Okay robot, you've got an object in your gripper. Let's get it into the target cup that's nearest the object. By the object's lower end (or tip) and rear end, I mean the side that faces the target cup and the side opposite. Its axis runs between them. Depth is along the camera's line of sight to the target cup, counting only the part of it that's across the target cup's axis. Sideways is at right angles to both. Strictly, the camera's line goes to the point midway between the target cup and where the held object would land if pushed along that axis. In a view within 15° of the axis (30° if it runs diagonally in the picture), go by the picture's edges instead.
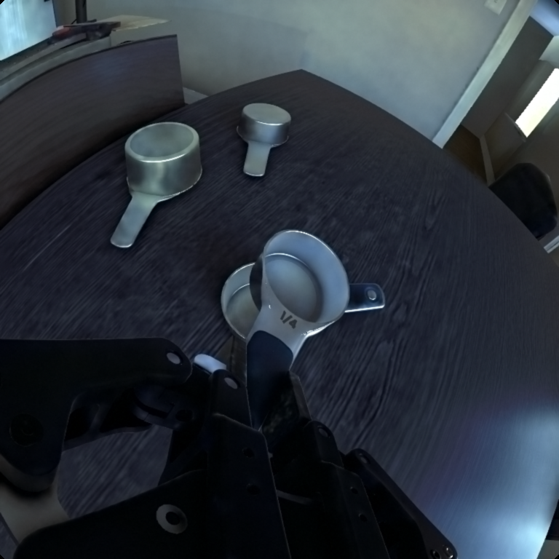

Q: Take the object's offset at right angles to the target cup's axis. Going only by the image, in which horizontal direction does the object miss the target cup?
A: Rightward
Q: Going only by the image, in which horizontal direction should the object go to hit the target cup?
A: Leftward
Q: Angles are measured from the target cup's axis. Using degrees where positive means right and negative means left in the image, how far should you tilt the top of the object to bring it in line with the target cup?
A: -14.9°
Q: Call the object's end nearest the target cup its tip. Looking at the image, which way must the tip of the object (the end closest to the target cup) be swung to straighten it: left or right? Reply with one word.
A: right
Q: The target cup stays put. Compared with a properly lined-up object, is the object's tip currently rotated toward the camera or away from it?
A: The tip is rotated 7.3° toward the camera.
